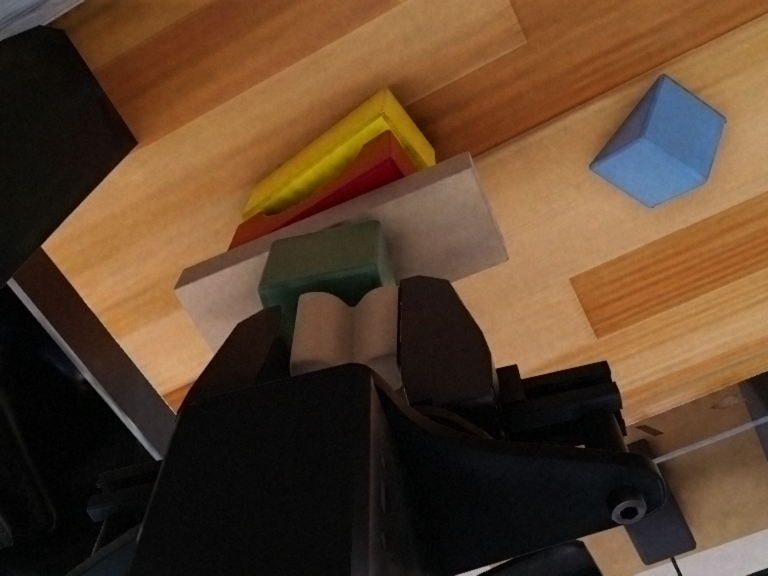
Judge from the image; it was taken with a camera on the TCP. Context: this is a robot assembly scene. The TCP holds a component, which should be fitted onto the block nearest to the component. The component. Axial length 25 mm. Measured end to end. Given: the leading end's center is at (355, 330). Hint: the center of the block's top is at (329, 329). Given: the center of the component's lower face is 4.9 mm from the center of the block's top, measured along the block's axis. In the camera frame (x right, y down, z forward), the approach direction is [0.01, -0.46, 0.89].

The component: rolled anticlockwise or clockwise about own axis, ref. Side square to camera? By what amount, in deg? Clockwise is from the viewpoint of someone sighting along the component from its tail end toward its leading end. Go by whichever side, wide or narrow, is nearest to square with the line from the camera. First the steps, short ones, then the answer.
Across its leading end, its midline runs from (304, 333) to (408, 327)
Square to the camera, that would run from (303, 329) to (407, 332)
So it's rolled about 6° anticlockwise
Answer: 6 degrees anticlockwise
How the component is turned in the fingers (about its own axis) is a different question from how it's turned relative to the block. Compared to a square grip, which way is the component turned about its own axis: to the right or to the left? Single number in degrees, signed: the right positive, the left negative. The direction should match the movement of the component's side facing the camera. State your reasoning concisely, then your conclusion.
Across its leading end, its midline runs from (304, 333) to (408, 327)
Square in the fingers, that would run from (306, 342) to (406, 318)
So it's rolled about 12° to the right
Answer: 12
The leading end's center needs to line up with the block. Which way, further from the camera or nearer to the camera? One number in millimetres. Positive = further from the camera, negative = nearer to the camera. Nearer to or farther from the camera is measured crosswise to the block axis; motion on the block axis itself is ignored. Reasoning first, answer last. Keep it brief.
Leading end at (355, 330), block at (329, 329)
Gap along the axis ≈ 4.9 mm
Pushed straight on, it lands at (356, 320)
Its miss has a component of 12.0 px nearer to the camera
Scale that way ≈ 3.59 px/mm
Offset = 12.0 / 3.59 = 3.3 mm
Answer: 3.3
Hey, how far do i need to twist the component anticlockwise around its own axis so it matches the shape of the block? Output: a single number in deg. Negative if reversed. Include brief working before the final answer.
Across its leading end, its midline runs from (304, 333) to (408, 327)
Matched to the block, that would run from (305, 339) to (407, 321)
So it's rolled about 8° clockwise
Answer: 8
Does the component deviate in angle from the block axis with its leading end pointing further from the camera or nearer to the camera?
Nearer
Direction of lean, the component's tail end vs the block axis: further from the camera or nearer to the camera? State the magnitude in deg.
5 degrees further
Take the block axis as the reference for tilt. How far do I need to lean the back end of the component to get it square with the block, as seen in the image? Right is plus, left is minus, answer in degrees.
-2°
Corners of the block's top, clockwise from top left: (255, 288), (374, 265), (399, 368), (288, 387)
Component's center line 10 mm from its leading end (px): (355, 357)
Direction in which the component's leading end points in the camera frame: [-0.01, -0.55, 0.84]
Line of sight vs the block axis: 31 degrees
